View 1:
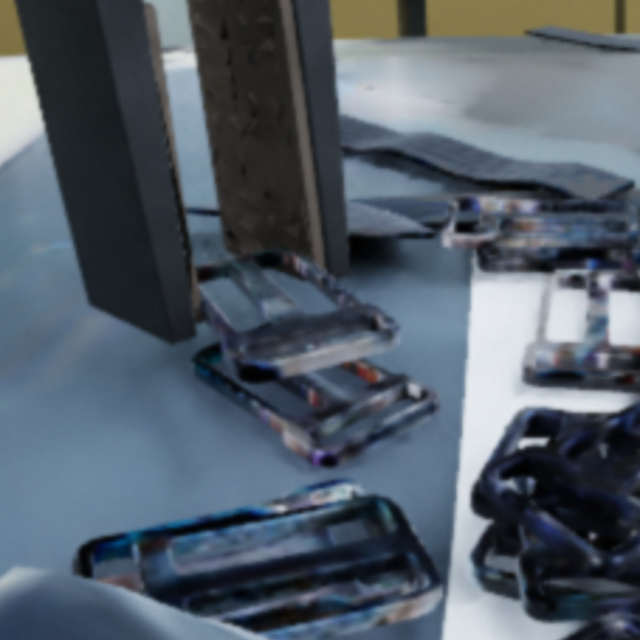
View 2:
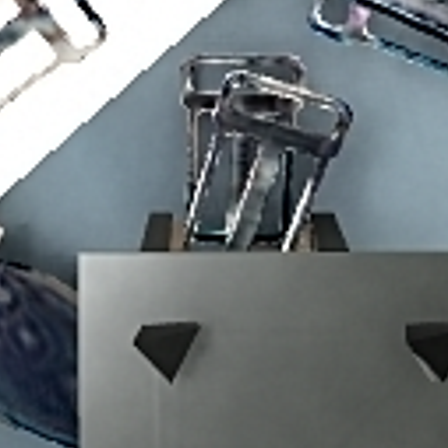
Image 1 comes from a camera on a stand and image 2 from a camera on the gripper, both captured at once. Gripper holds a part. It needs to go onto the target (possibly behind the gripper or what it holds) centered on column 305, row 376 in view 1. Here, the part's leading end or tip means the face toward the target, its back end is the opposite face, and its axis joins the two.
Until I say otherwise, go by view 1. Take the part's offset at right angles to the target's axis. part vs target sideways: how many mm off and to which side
3.4 mm, left
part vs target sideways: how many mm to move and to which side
3.4 mm, right
